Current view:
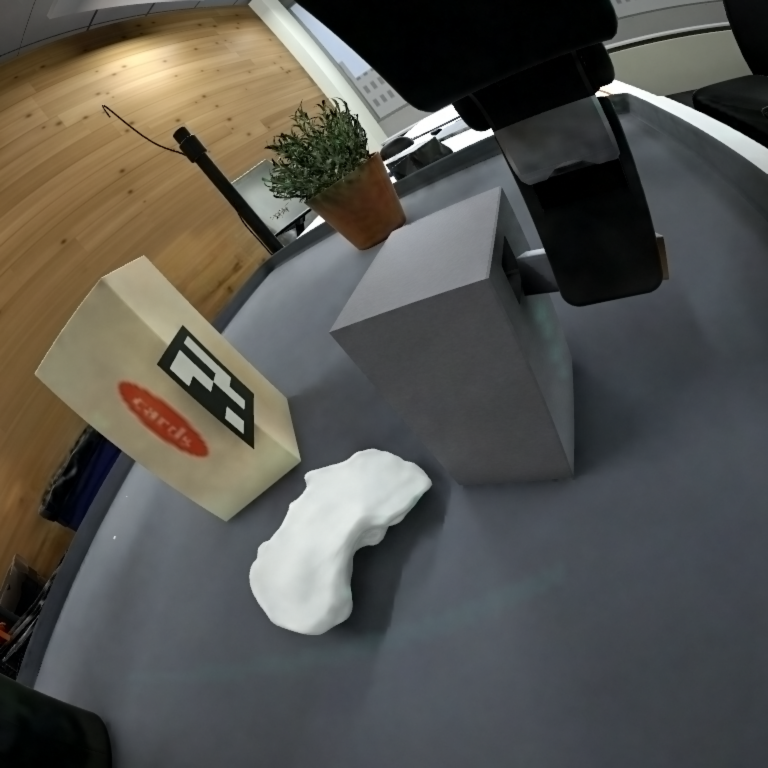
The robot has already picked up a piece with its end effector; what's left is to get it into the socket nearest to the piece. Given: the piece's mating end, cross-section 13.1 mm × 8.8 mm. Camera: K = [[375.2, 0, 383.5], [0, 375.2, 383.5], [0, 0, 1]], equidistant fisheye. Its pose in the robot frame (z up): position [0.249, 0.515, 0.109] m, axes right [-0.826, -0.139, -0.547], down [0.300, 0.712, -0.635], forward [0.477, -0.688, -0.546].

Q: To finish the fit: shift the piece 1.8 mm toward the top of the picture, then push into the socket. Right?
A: Not yet. Swing the piece's rear end 7° toward the top of the picture, pivoting on its leading end. Turn it 23° anticlockwise, as seen from its rear end. Then make that move, and push it straight in.
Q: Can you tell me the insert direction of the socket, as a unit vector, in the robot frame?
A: [0.98, -0.18, 0.00]
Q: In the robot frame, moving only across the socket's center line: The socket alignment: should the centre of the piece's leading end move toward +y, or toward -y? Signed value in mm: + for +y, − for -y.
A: -0.3
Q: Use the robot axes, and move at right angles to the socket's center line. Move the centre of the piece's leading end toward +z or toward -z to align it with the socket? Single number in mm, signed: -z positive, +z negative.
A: -1.8
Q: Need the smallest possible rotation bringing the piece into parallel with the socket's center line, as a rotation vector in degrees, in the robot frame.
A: [1, 5, 4]
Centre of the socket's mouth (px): (512, 268)
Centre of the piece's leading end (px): (525, 272)
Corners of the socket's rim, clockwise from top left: (504, 234), (521, 270), (520, 306), (501, 265)
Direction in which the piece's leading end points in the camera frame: [-0.81, 0.05, 0.58]
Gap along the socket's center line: 2.7 mm
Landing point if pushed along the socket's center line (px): (515, 275)
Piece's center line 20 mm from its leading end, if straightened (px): (608, 249)
